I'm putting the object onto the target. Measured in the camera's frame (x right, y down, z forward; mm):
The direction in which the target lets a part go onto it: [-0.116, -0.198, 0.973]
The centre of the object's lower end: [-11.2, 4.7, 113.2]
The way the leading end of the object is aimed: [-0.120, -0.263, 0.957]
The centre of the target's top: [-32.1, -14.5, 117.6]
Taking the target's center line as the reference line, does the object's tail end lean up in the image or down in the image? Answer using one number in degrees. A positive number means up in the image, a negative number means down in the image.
-4
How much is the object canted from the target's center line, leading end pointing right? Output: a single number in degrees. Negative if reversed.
0
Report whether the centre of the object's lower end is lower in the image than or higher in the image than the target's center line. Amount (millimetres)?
lower, 18 mm
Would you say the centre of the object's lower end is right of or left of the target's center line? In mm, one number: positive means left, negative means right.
-20
